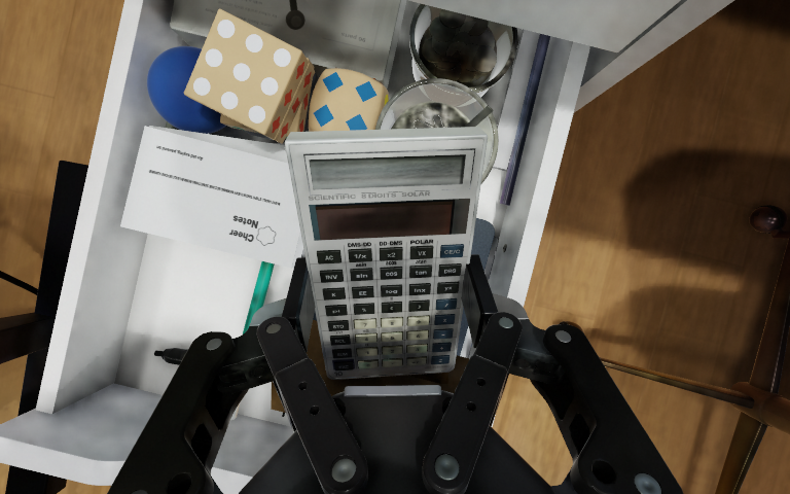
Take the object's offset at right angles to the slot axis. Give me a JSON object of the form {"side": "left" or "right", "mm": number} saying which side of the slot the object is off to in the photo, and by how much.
{"side": "right", "mm": 3.0}
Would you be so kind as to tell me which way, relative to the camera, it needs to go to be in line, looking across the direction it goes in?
Away from the camera
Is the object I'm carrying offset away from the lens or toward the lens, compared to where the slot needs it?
It's offset toward the lens.
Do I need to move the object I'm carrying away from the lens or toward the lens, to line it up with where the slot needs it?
I need to move it away from the lens.
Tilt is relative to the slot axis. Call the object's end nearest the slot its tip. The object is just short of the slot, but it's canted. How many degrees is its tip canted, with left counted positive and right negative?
-11°
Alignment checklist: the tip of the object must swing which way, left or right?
left
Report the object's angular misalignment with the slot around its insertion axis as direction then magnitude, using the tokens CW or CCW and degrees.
CCW 12
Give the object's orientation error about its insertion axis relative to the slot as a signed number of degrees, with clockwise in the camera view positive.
-12°
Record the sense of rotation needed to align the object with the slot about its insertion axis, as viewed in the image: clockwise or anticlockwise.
clockwise
